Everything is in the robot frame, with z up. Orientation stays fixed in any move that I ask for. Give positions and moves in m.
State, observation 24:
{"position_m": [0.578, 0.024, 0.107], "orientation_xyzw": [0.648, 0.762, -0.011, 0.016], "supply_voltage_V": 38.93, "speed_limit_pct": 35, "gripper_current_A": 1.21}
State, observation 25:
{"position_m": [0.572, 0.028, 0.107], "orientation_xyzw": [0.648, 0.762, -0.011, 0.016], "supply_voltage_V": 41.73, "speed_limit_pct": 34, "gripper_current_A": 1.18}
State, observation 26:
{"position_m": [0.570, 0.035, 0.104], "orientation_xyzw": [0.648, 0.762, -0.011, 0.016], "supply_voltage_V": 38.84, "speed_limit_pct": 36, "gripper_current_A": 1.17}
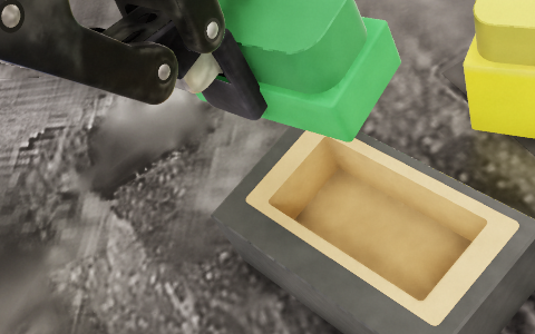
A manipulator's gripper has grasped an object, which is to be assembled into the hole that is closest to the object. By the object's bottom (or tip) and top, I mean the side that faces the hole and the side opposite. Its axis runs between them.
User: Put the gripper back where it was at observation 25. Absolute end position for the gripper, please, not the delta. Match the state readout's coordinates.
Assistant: [0.572, 0.028, 0.107]

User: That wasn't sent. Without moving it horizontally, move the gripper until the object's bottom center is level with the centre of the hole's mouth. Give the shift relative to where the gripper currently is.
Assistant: [0.000, 0.000, -0.027]

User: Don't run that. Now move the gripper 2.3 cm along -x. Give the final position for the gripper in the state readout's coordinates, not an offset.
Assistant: [0.547, 0.035, 0.104]
